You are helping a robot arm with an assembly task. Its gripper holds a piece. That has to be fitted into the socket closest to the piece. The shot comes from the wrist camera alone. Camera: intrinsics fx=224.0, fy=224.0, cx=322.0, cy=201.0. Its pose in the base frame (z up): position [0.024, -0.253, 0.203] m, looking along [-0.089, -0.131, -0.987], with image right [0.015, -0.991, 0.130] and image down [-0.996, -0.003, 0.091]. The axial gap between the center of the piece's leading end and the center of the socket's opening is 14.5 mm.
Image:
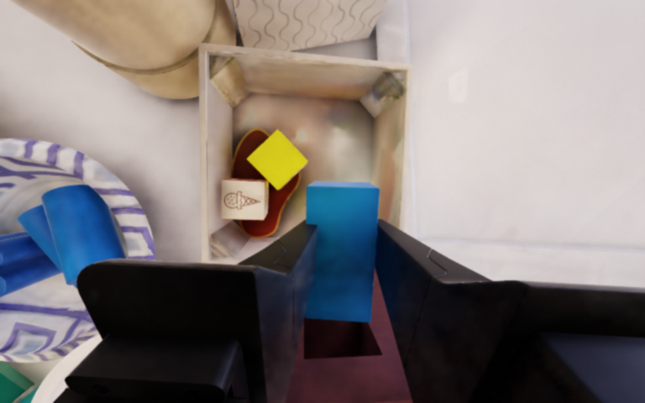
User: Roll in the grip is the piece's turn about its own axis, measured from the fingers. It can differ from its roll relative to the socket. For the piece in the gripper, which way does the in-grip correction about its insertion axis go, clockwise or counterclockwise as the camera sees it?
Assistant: counterclockwise
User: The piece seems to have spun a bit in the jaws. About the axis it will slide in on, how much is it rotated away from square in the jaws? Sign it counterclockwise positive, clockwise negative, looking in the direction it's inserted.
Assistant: -3°
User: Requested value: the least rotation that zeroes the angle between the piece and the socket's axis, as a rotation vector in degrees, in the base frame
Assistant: [0, 4, 0]
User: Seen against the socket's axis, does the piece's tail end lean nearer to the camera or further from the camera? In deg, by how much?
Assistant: nearer, 4°
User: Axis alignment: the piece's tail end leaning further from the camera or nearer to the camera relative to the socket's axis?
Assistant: nearer
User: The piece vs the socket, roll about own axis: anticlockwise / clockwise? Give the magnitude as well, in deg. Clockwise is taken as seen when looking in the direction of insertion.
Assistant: clockwise, 9°
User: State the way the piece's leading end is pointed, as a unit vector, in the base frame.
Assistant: [-1.00, 0.00, -0.08]
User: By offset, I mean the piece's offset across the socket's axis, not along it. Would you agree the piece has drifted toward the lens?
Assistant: No
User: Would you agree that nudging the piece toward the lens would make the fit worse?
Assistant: No
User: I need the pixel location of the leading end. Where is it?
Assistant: [337, 301]
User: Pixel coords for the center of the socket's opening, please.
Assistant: [337, 330]
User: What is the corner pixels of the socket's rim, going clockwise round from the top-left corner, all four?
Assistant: [303, 312], [362, 310], [382, 355], [303, 359]
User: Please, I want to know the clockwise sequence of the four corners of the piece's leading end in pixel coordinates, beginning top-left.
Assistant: [312, 284], [363, 287], [371, 323], [304, 318]
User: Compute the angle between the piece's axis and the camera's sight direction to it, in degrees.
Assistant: 57°
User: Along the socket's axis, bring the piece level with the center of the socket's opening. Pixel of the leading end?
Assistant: [337, 328]
